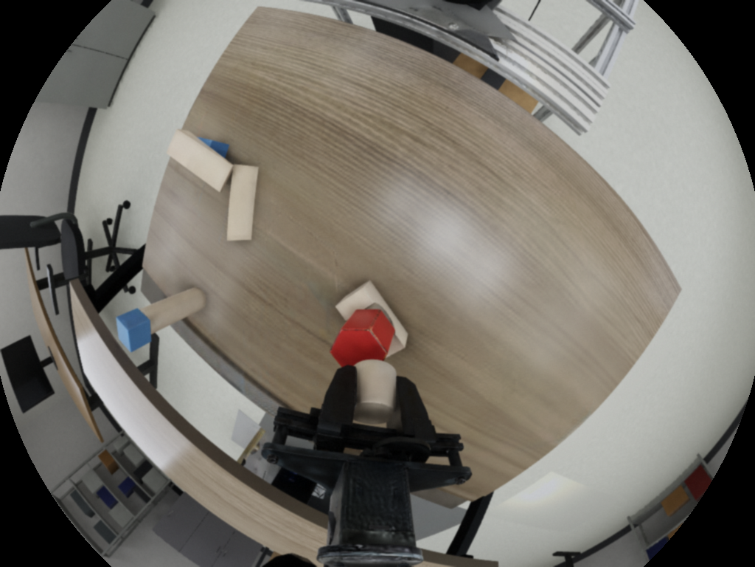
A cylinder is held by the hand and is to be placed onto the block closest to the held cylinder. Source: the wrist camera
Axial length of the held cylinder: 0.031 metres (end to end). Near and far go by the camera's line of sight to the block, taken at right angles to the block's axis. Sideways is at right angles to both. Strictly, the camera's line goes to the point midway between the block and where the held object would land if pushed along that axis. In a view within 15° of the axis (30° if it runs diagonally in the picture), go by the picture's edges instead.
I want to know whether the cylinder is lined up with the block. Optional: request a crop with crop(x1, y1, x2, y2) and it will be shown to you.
crop(300, 300, 480, 480)
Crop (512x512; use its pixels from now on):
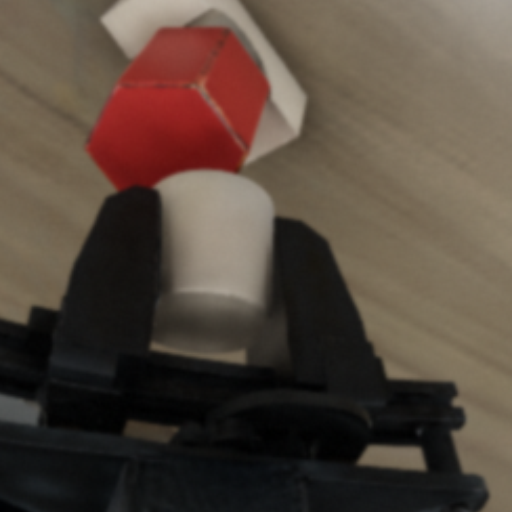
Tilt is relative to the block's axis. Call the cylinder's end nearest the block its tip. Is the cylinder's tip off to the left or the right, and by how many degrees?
The left, 14°
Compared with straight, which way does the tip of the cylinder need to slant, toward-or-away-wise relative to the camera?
Away from the camera
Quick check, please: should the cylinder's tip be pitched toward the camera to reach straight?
No
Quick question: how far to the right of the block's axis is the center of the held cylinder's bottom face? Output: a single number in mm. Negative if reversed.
+15.4
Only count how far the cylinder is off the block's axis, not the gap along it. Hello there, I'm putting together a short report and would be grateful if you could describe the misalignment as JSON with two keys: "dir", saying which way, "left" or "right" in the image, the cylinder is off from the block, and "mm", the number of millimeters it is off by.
{"dir": "right", "mm": 15.4}
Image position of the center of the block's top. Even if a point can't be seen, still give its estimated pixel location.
(163, 152)
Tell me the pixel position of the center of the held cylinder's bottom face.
(209, 207)
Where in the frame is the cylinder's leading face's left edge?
(147, 193)
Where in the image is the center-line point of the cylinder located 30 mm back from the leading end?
(202, 322)
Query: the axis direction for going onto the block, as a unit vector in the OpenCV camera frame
[0.19, -0.25, 0.95]
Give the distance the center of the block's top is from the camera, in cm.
18.9 cm
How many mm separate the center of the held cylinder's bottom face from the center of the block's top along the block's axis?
15.3 mm
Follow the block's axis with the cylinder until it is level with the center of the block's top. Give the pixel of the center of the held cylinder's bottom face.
(222, 174)
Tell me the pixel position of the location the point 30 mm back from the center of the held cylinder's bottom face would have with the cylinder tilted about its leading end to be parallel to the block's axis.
(179, 288)
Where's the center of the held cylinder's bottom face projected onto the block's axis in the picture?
(146, 183)
